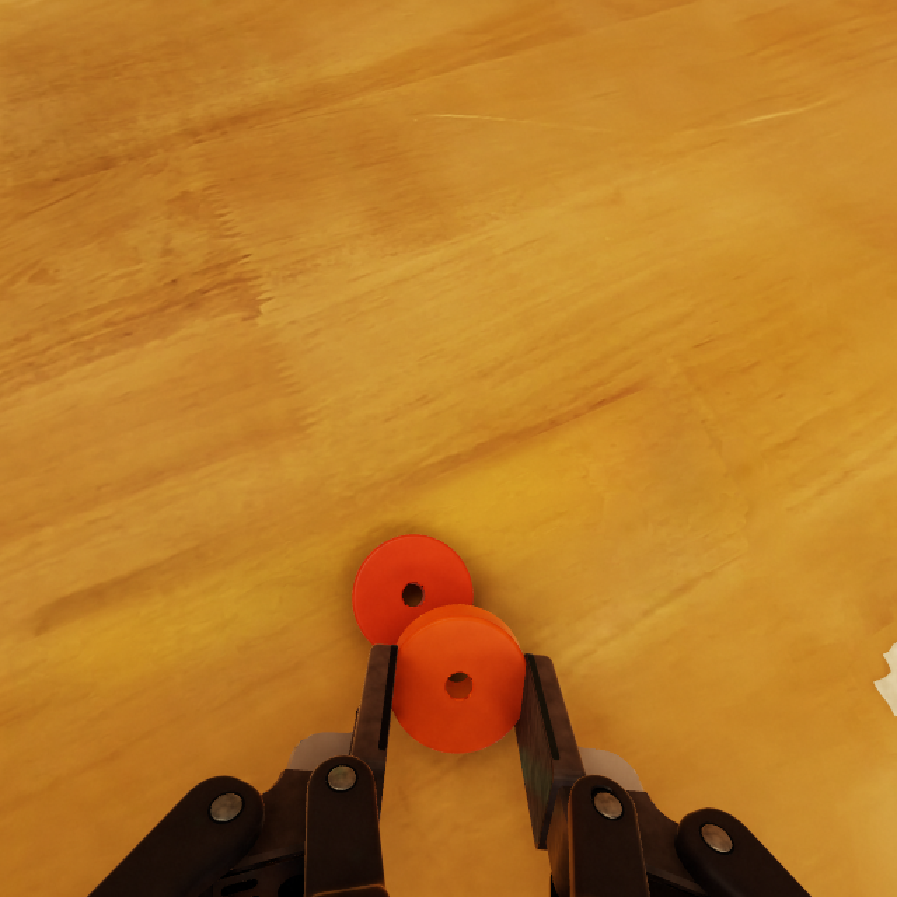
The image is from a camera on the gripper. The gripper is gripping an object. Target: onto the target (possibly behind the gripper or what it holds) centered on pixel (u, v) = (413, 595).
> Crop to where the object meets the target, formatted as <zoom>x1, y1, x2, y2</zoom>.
<zoom>140, 377, 660, 897</zoom>
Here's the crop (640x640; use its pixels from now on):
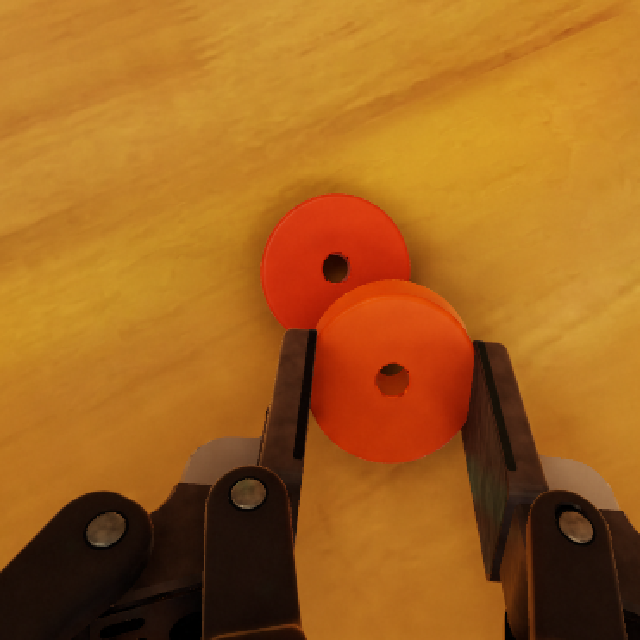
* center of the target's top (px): [336, 268]
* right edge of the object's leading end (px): [471, 360]
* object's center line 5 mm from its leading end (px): [391, 370]
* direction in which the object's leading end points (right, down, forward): [-0.05, -0.05, 1.00]
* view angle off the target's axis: 4 deg
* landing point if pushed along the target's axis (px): [383, 354]
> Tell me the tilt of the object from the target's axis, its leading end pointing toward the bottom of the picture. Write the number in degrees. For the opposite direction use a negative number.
-19
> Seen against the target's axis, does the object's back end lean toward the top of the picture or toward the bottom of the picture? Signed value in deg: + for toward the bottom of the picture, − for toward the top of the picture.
19
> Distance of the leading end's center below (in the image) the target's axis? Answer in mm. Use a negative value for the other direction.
19.5
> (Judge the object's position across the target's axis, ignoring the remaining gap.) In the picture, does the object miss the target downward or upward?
It misses downward in the picture.
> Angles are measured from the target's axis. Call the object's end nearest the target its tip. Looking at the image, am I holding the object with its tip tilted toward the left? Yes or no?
No
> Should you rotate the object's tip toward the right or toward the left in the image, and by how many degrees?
Toward the left, 5°
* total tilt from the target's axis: 19 deg
